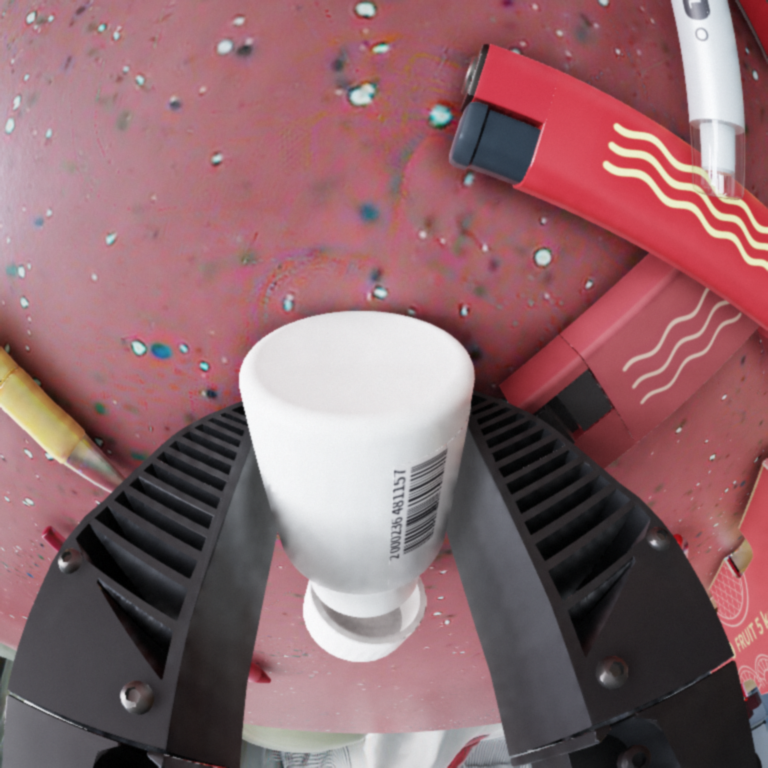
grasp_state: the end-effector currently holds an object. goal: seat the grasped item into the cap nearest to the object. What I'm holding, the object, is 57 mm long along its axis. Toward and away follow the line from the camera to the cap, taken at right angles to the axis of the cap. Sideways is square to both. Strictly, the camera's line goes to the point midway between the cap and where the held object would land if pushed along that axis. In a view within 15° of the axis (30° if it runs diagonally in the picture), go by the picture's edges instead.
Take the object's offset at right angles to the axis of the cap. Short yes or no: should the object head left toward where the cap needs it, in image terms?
No
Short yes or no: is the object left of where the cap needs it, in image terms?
Yes
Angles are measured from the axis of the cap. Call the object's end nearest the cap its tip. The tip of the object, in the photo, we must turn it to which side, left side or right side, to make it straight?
left
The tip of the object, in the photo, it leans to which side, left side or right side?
right
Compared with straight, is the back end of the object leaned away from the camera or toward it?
Toward the camera
